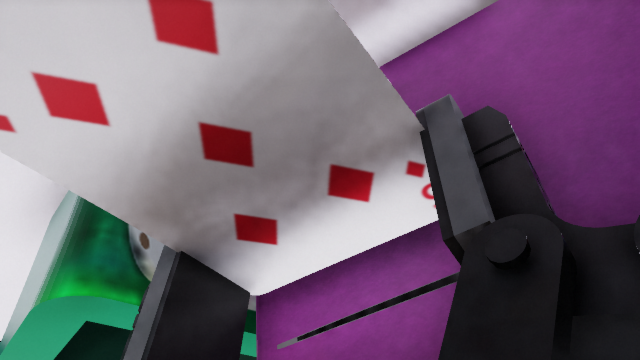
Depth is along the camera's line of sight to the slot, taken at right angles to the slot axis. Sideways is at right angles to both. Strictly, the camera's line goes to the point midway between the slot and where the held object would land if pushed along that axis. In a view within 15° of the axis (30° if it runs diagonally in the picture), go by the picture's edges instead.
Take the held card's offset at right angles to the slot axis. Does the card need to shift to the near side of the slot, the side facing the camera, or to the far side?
near
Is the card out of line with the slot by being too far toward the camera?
No
